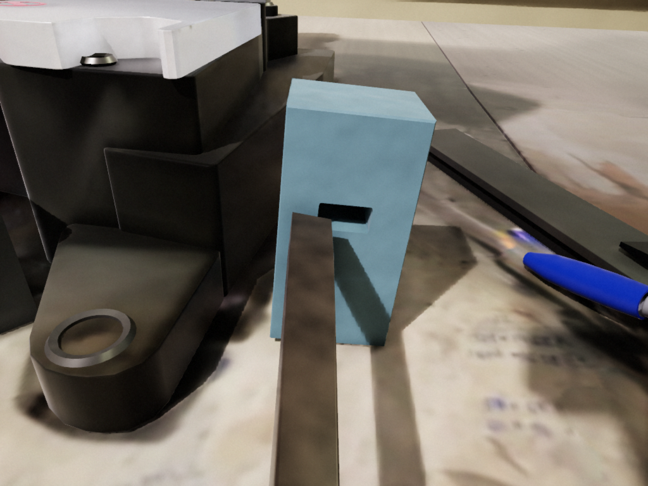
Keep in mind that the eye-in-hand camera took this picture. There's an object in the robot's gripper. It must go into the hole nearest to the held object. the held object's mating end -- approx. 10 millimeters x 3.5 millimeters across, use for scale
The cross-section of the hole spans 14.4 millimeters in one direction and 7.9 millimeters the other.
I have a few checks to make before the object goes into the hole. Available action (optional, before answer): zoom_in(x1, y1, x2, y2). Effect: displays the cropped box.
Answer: zoom_in(250, 130, 480, 360)
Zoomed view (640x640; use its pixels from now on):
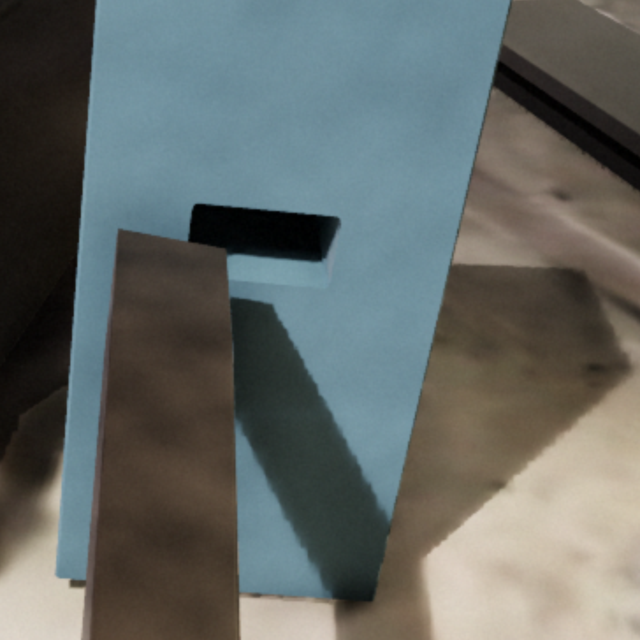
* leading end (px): (171, 241)
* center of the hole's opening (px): (262, 246)
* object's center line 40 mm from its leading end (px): (162, 558)
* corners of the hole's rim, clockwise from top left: (192, 202), (342, 217), (329, 288), (184, 275)
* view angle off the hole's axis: 27.4°
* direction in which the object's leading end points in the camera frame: [0.00, -0.57, 0.82]
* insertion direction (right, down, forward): [-0.01, -0.50, 0.86]
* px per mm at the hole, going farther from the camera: 9.2
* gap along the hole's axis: 6.9 mm
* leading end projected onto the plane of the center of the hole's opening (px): (172, 208)
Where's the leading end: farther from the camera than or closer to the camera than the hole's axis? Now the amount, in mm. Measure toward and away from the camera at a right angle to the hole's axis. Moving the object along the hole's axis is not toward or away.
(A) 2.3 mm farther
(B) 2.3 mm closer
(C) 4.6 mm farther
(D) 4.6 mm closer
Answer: D
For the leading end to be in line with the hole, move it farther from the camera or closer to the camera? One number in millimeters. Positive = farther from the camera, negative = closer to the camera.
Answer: 4.6
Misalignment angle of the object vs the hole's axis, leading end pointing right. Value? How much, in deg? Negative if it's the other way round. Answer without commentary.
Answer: 0.7
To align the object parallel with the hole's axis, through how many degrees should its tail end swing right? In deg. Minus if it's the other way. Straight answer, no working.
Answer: 0.7
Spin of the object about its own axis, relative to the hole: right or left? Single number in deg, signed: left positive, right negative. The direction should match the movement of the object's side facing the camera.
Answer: -6.2
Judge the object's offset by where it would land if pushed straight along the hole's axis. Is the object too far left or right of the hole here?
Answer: left
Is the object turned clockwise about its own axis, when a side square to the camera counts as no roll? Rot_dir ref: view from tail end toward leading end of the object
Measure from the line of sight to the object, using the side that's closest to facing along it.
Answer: yes
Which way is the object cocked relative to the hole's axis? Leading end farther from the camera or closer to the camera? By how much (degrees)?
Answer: closer, 4.5°
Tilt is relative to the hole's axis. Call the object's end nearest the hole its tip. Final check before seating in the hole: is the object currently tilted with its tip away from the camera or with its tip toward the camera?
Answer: It is tilted with its tip 4.5° toward the camera.
